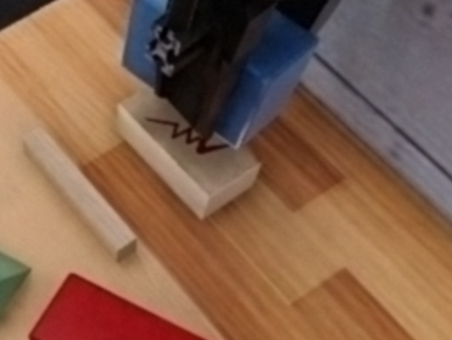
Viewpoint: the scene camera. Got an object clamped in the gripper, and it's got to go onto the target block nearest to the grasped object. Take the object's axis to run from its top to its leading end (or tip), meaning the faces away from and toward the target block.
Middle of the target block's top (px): (188, 131)
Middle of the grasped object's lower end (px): (200, 88)
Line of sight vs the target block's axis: 44°
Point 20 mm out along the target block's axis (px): (197, 91)
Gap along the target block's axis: 18.6 mm
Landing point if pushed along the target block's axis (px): (192, 125)
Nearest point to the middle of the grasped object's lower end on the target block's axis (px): (197, 94)
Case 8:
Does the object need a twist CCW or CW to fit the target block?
It needs a 9° twist CW.
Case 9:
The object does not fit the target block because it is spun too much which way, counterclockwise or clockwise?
counterclockwise
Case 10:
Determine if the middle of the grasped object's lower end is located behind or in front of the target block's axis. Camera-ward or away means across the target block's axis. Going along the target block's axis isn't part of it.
Behind
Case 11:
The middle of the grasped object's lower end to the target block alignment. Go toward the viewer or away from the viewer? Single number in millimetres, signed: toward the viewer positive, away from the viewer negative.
+3.4
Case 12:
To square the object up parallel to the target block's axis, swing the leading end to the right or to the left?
Right
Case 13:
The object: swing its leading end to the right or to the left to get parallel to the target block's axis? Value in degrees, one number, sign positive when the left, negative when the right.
-3
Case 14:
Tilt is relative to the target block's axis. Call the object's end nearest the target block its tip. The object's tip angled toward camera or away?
toward
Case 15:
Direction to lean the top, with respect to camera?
Toward the camera.
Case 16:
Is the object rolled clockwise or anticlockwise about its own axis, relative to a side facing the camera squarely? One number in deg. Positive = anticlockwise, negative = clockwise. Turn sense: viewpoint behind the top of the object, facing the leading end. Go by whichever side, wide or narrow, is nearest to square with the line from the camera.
-29
